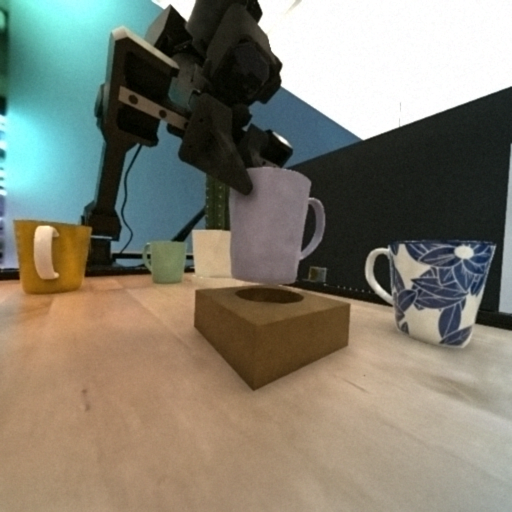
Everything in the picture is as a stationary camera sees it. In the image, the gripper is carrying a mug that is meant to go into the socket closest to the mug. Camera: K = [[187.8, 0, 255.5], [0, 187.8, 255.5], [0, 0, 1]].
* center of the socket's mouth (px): [269, 294]
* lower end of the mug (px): [262, 278]
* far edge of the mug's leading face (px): [263, 274]
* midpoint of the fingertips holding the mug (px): [253, 195]
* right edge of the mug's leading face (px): [294, 280]
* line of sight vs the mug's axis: 81.5°
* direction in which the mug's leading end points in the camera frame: [-0.07, 1.00, 0.03]
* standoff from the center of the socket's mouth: 16.8 mm

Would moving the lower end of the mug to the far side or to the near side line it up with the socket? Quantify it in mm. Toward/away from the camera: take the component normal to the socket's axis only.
Unclear from this view: probably between 5.0 mm to the near side and 16.0 mm to the far side. I'd look again from closer, or from another side.

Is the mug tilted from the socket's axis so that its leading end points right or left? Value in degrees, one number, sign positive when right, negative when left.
-1.2
